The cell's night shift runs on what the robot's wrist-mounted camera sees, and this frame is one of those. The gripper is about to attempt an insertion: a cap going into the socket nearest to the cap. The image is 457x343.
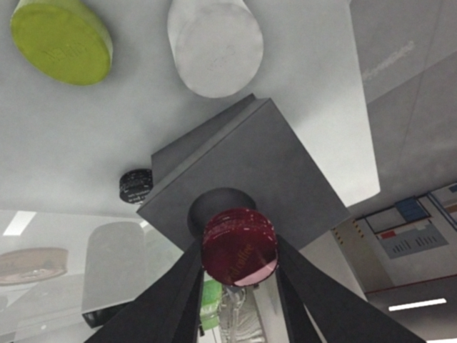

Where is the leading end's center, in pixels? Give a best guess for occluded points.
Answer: [238, 235]

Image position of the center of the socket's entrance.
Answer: [223, 220]

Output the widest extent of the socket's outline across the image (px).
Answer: 72 px

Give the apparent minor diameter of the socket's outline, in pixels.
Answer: 62 px

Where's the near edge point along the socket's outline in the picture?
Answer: [218, 187]

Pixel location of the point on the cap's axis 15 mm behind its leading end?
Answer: [240, 257]

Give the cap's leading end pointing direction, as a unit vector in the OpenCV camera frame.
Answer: [0.01, -0.39, 0.92]

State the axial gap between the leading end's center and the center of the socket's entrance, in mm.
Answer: 11.5 mm

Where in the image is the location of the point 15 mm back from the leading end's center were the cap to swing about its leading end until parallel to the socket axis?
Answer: [242, 255]

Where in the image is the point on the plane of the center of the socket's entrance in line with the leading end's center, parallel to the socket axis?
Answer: [236, 223]

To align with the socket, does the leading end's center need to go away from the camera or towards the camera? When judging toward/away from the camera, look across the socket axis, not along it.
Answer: towards

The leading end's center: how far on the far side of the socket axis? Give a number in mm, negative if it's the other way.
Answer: 3.2

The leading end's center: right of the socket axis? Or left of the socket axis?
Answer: right

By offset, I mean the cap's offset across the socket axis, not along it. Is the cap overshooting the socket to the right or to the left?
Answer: right

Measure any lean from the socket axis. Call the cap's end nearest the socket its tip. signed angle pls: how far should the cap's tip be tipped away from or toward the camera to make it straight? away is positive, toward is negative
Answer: +3°

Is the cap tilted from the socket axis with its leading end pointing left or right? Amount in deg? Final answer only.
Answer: right, 5°

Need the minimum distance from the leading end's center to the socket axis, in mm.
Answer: 8.0 mm
